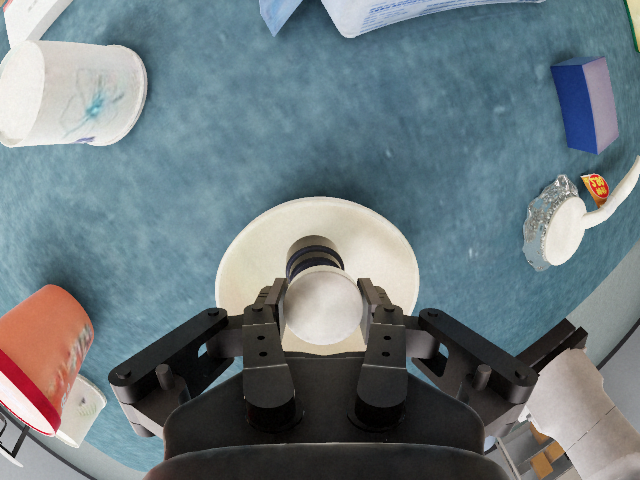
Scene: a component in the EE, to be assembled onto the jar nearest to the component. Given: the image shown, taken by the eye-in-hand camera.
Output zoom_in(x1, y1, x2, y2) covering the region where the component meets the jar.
zoom_in(250, 220, 410, 380)
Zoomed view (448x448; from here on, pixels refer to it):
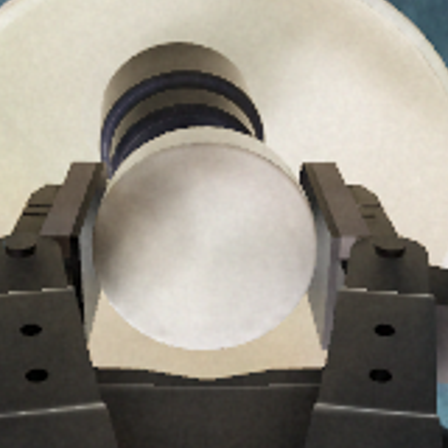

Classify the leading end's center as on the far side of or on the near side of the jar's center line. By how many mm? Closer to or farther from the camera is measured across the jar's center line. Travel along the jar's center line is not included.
6 mm to the near side

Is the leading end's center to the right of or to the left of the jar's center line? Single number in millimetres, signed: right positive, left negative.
1

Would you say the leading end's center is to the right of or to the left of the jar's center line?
Right

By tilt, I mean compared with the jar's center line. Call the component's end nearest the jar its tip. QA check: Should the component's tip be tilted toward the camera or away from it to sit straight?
The tip should be tilted 16° toward the camera.

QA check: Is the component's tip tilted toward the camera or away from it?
The tip is tilted 16° away from the camera.

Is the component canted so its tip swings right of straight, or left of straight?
Right

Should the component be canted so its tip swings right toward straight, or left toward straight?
Left
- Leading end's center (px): (204, 228)
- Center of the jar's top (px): (187, 175)
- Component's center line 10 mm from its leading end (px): (204, 247)
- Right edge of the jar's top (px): (262, 162)
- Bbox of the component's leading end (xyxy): [99, 126, 308, 320]
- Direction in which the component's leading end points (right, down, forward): [0.00, -0.14, 0.99]
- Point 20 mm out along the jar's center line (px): (196, 227)
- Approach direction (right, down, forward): [-0.10, -0.40, 0.91]
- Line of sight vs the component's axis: 21°
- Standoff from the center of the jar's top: 28 mm
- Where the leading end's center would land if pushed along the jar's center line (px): (190, 152)
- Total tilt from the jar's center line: 16°
